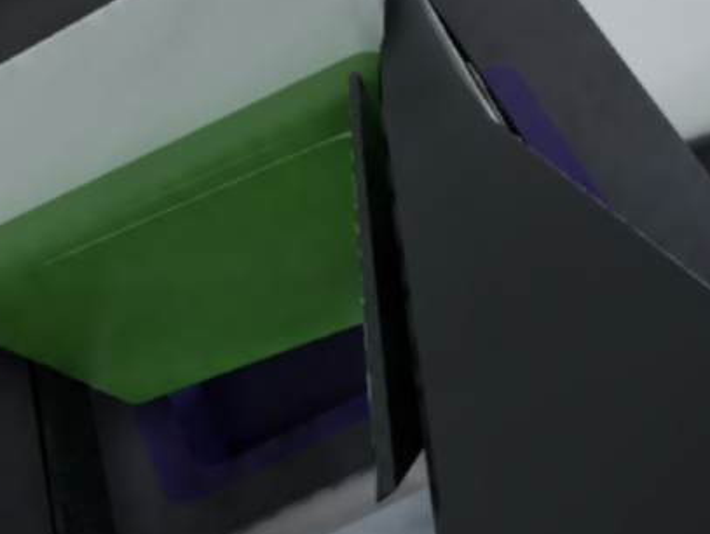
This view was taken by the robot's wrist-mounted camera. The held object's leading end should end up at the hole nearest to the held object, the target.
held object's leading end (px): (300, 244)
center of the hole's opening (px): (345, 276)
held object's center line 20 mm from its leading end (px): (210, 174)
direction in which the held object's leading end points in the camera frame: [0.55, 0.45, 0.70]
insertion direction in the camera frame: [0.31, 0.39, 0.87]
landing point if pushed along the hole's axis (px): (314, 263)
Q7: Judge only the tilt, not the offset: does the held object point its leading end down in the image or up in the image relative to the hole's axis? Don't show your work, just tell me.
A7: down
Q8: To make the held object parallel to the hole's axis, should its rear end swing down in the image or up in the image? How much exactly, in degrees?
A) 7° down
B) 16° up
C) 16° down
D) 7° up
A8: A
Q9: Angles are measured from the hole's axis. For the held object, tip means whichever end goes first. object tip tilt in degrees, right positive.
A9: 15
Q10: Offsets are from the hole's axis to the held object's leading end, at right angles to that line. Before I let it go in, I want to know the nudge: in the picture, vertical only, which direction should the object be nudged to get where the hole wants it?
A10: Down
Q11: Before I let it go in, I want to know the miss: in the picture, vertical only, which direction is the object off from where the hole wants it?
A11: Up
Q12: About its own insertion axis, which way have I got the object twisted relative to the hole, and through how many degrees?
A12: Clockwise, through 12 degrees.
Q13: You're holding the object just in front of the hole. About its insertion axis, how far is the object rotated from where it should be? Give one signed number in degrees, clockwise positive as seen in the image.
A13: +12°
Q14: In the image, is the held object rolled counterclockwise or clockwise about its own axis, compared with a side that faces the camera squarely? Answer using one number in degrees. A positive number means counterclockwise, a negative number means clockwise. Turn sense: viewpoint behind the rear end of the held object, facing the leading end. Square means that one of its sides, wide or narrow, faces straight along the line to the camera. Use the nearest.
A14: -36
